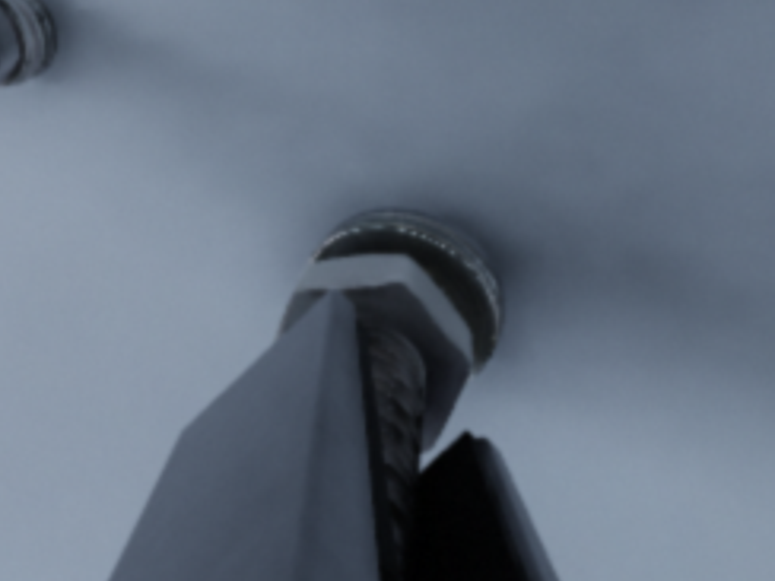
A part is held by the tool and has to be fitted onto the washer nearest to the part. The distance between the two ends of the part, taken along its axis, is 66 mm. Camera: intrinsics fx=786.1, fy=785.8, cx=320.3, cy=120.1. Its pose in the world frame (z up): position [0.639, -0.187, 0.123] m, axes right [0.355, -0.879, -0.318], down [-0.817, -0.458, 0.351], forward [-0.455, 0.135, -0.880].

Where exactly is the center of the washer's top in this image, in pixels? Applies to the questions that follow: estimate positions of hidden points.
x=394, y=314
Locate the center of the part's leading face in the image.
x=370, y=336
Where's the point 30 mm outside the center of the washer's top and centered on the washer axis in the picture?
x=346, y=432
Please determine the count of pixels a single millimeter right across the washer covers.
5.7
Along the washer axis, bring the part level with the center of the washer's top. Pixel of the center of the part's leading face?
x=383, y=306
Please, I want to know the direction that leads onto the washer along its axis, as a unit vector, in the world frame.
[0.00, 0.00, -1.00]
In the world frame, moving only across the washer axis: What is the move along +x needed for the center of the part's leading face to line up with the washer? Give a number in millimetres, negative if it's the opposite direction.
0
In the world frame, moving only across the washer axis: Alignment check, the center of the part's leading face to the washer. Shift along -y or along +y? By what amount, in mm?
2 mm -y
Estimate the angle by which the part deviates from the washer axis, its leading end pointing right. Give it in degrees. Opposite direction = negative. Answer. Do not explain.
-6
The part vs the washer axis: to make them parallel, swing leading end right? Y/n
Yes
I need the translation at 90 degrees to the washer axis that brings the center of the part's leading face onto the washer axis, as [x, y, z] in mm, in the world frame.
[-0.3, -2.4, 0.0]
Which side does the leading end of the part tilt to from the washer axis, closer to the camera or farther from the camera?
Farther
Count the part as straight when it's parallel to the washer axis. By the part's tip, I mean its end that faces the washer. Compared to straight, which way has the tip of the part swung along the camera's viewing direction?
Away from the camera
